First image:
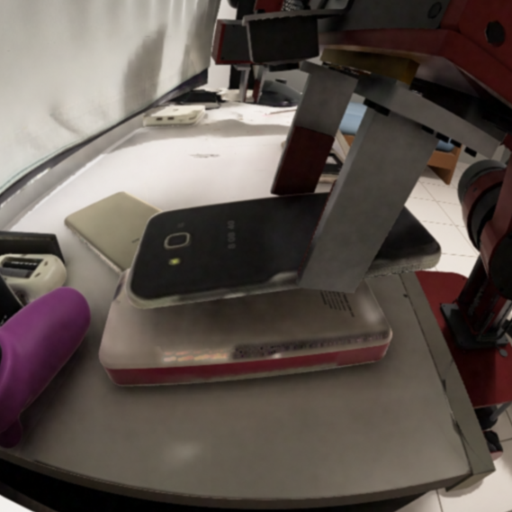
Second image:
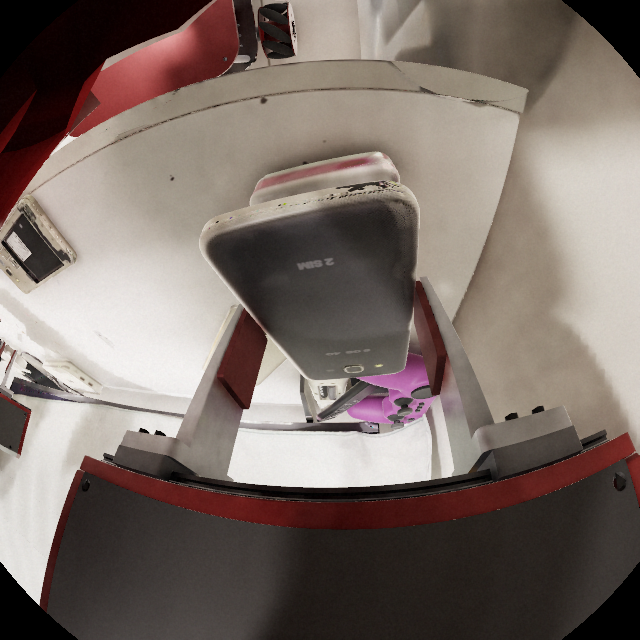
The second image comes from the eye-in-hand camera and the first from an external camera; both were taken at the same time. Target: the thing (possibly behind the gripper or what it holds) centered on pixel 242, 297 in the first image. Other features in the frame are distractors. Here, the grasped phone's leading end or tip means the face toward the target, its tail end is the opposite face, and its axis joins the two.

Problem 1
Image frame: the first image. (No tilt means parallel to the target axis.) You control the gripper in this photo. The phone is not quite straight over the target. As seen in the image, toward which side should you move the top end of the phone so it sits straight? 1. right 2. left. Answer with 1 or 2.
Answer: 1
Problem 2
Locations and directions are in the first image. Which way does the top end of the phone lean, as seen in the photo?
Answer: Left
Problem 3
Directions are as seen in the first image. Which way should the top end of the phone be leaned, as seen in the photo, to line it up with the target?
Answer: Right
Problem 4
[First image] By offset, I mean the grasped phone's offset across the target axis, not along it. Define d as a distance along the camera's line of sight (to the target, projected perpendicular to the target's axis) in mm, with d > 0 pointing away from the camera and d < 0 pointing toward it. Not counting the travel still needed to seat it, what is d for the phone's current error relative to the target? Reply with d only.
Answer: 6.5
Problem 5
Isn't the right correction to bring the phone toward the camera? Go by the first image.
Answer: Yes
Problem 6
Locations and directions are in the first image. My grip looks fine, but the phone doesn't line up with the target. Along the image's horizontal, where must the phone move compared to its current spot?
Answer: To the left of it.
